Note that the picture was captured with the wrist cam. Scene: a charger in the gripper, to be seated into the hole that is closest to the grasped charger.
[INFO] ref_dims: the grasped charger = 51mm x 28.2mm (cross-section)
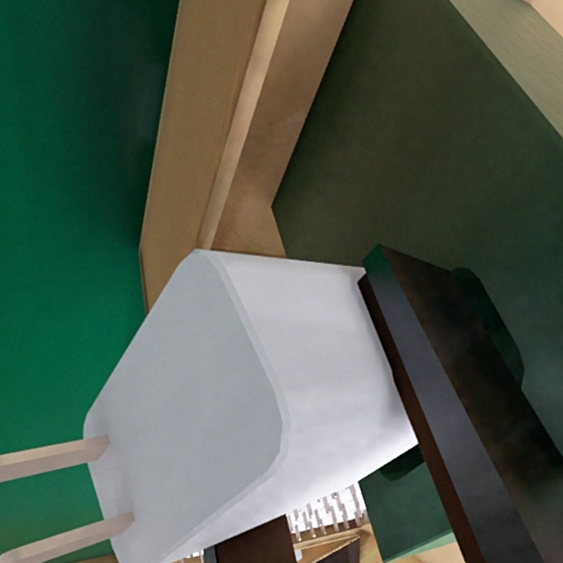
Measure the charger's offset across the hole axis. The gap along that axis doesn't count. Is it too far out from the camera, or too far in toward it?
Too far out from the camera, 3 mm.

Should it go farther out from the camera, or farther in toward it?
Farther in toward the camera, 3 mm.

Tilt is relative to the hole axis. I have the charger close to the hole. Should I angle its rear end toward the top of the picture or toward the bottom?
Top

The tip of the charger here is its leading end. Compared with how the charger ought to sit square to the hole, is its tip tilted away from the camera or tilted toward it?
Away from the camera
